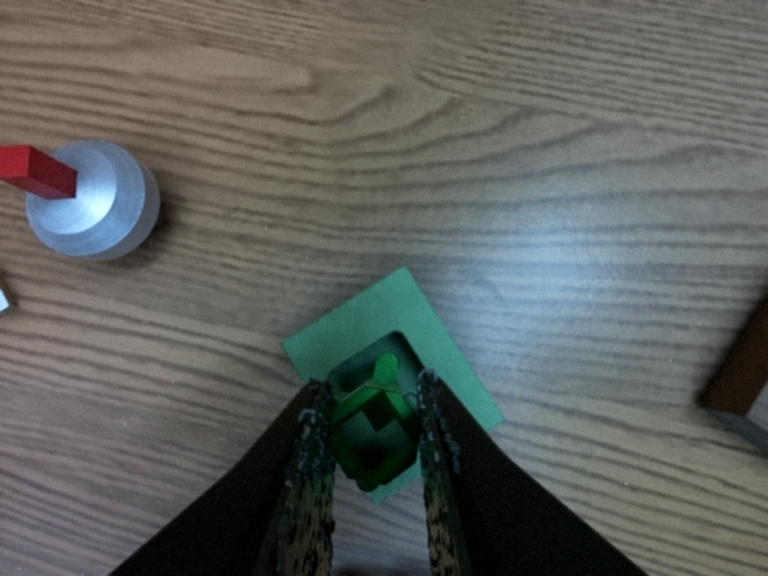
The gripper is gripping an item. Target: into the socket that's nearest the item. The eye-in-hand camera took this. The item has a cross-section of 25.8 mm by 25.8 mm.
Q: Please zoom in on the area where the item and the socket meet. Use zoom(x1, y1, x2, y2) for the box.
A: zoom(230, 240, 520, 530)
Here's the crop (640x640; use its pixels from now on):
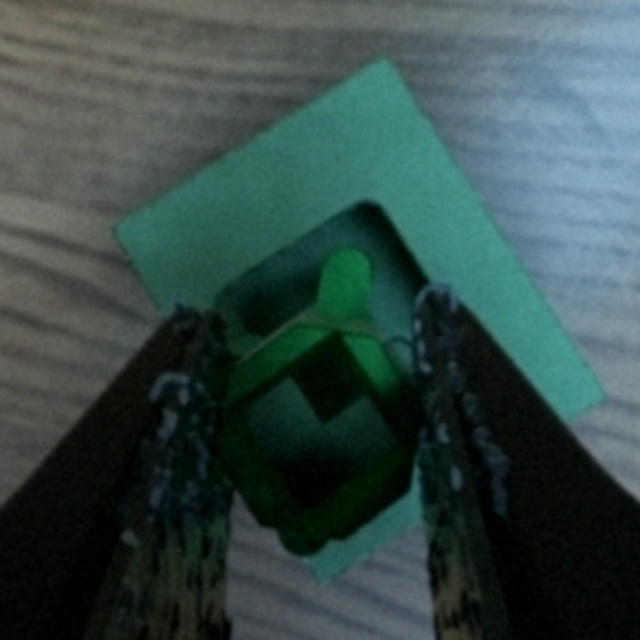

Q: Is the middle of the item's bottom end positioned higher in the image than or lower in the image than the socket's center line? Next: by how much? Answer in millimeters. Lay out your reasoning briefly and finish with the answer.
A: Leading end at (332, 370), socket at (342, 331)
Gap along the axis ≈ 0.6 mm
Pushed straight in, it lands at (332, 369)
Its miss has a component of 38.7 px down in the image
Scale that way ≈ 7.26 px/mm
Offset = 38.7 / 7.26 = 5.3 mm
Answer: lower, 5.3 mm

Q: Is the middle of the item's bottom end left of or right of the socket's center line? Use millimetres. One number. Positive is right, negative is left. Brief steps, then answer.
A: Leading end at (332, 370), socket at (342, 331)
Gap along the axis ≈ 0.6 mm
Pushed straight in, it lands at (332, 369)
Its miss has a component of 9.9 px left
Scale that way ≈ 7.06 px/mm
Offset = 9.9 / 7.06 = 1.4 mm
Answer: -1.4

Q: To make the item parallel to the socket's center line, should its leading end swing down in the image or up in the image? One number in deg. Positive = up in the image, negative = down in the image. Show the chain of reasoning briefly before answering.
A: Leading end at (332, 370)
30 mm back along its center line: (324, 403)
If it were straight, that would be at (323, 413)
The difference has a component of 10.5 px up in the image
At about 9.67 px/mm, that's 10.5 / 9.67 = 1.1 mm
Its tail end leans asin(1.1 / 30) = 2° that way, so its leading end points down in the image
Answer: 2

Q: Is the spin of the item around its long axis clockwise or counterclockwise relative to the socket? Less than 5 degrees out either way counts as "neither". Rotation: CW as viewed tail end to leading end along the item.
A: neither

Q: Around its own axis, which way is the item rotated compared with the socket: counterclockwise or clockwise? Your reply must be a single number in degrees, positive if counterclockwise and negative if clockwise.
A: 3

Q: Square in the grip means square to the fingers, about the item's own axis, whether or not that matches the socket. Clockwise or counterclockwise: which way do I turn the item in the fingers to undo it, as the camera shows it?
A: clockwise

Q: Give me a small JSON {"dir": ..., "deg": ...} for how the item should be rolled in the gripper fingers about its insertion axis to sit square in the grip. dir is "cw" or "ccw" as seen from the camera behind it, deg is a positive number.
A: {"dir": "cw", "deg": 32}
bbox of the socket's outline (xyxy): [203, 190, 483, 477]
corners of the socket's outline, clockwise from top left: (203, 298), (373, 190), (483, 364), (310, 477)
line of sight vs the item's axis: 7 degrees
